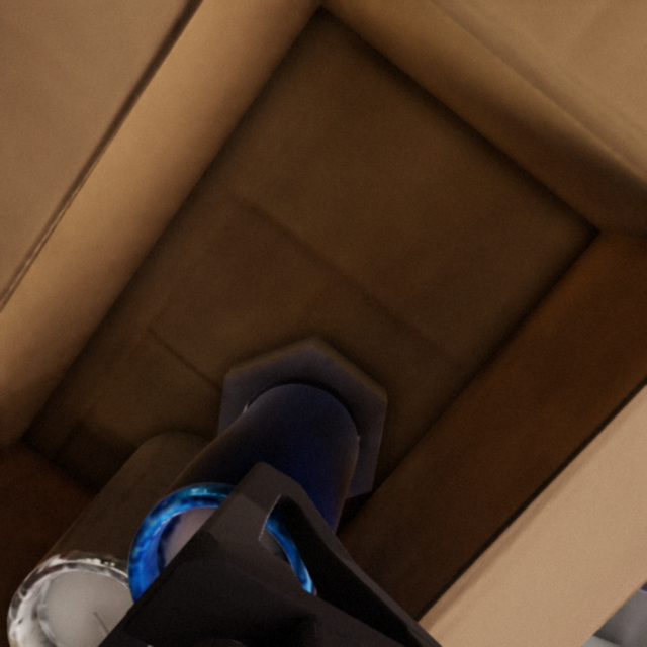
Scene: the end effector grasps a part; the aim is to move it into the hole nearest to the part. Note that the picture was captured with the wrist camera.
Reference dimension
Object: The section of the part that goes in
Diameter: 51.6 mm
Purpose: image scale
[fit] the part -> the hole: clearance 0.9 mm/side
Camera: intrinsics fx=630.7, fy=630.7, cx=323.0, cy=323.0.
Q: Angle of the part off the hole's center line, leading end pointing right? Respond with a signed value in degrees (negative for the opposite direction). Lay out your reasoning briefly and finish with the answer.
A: Leading end at (299,440)
30 mm back along its center line: (283,468)
If it were straight, that would be at (291,471)
The difference has a component of 8.0 px left
At about 2.61 px/mm, that's 8.0 / 2.61 = 3.1 mm
Its rear end leans asin(3.1 / 30) = 6° that way, so its leading end points right
Answer: 6
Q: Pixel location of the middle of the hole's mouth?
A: (298,434)
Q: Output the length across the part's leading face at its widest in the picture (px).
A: 119 px
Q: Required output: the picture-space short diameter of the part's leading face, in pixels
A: 110 px
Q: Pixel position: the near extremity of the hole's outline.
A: (314,379)
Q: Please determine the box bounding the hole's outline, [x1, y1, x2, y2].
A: [239, 377, 358, 490]
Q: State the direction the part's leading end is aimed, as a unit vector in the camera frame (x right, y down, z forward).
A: [0.16, -0.17, 0.97]
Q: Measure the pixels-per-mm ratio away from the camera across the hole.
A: 2.1
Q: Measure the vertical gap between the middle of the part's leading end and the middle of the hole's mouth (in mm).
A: 7.6 mm
